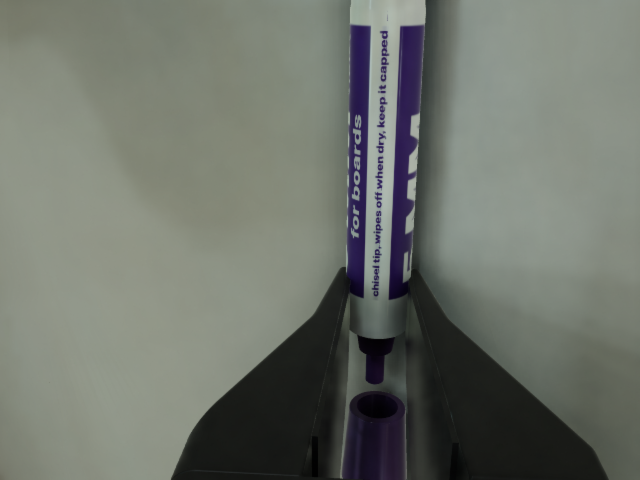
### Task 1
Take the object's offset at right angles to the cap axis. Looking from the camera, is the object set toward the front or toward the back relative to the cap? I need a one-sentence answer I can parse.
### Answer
It is set toward the back.

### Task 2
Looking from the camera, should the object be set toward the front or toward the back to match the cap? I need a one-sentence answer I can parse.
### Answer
It should be set toward the front.

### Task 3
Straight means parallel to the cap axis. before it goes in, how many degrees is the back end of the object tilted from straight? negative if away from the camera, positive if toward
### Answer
+1.6°

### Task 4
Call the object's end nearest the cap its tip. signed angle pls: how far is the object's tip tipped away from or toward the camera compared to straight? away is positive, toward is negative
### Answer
+1.6°

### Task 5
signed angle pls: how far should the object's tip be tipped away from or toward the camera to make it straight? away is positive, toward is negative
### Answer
-1.6°

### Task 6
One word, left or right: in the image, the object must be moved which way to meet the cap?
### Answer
right

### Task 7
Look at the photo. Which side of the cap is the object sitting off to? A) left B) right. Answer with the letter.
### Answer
A
